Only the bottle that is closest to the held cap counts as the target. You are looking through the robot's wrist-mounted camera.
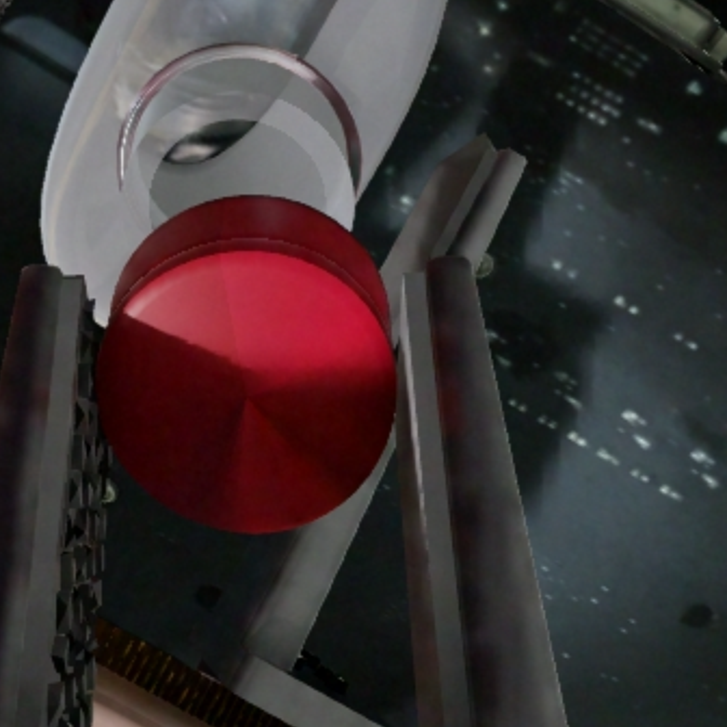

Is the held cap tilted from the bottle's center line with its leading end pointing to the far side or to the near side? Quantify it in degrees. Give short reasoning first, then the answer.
If it were straight, the held cap would be seen about 21° from end-on
It's seen about 21° from end-on
Its back end leans 21 - 21 = 0°
So: 0 degrees

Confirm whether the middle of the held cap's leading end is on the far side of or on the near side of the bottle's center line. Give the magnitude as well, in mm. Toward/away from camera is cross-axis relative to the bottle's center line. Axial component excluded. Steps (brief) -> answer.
Leading end at x=251, y=330, bottle at x=237, y=206
Gap along the axis ≈ 3.3 mm
Pushed straight on, it lands at x=251, y=319
Its miss has a component of 113.5 px to the far side
Scale that way ≈ 8.78 px/mm
Offset = 113.5 / 8.78 = 12.9 mm
So: 12.9 mm to the far side

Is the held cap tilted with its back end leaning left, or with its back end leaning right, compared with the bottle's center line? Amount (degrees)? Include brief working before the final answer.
Leading end at x=251, y=330
10 mm back along its center line: x=249, y=366
If it were straight, that would be at x=251, y=366
The difference has a component of 2.0 px left
At about 9.89 px/mm, that's 2.0 / 9.89 = 0.2 mm
Its back end leans asin(0.2 / 10) = 1° that way, so its leading end points right
So: 1 degree left
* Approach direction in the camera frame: [0.04, -0.27, 0.96]
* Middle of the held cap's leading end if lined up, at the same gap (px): x=236, y=214
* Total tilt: 1 degree
